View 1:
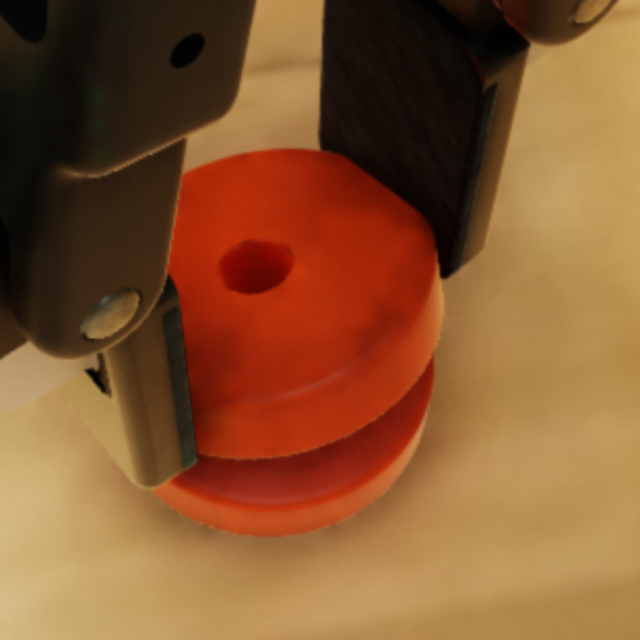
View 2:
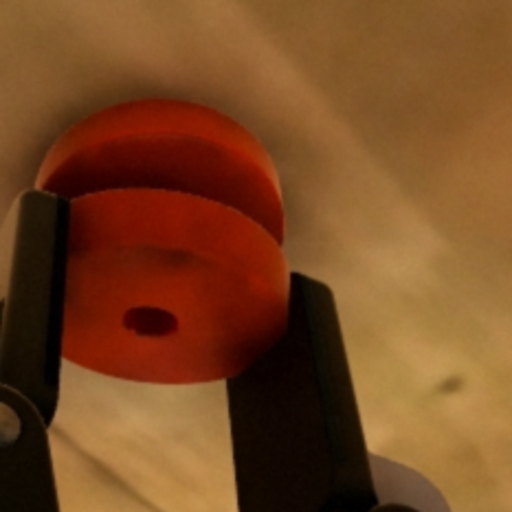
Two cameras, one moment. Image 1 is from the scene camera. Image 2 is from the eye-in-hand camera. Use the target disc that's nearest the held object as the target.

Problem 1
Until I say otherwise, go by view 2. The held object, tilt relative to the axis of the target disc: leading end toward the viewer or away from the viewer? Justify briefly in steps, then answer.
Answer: Leading end at (157, 264)
10 mm back along its center line: (149, 327)
If it were straight, that would be at (158, 314)
The difference has a component of 15.0 px away from the viewer
At about 5.49 px/mm, that's 15.0 / 5.49 = 2.7 mm
Its back end leans asin(2.7 / 10) = 16° that way, so its leading end points toward the viewer
So: Toward

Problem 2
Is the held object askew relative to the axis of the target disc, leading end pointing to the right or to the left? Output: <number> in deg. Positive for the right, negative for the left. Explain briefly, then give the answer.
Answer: Leading end at (157, 264)
10 mm back along its center line: (149, 327)
If it were straight, that would be at (158, 314)
The difference has a component of 8.9 px to the left
At about 7.46 px/mm, that's 8.9 / 7.46 = 1.2 mm
Its back end leans asin(1.2 / 10) = 7° that way, so its leading end points to the right
So: +7

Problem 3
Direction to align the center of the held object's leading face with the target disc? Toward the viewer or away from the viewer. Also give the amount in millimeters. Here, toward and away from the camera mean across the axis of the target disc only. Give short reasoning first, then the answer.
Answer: View 2: leading end at (157, 264), target disc at (158, 236)
View 1: leading end at (271, 325), target disc at (268, 353)
Let g be the gap along the axis, d the offset away from view 2's camera, and s the offset to the right in view 2
s ≈ -0.2 mm
In view 2 it looks 3.9 mm out along the axis: 0.64 g + 0.77 d = 3.9
In view 1 it looks 0.3 mm across the axis (right is positive): -0.9 d - 0.43 s = 0.3
Solving: g = 6.4 mm, d = -0.2 mm
So: Away, 0.2 mm
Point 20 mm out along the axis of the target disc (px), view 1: (270, 259)
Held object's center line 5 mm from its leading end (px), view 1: (263, 293)
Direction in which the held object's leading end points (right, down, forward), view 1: [0.20, 0.63, 0.75]
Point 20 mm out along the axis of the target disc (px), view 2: (160, 334)
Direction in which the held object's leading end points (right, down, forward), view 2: [0.10, -0.75, 0.65]
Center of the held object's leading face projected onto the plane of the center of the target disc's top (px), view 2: (156, 235)
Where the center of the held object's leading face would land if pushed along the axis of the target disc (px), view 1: (270, 353)
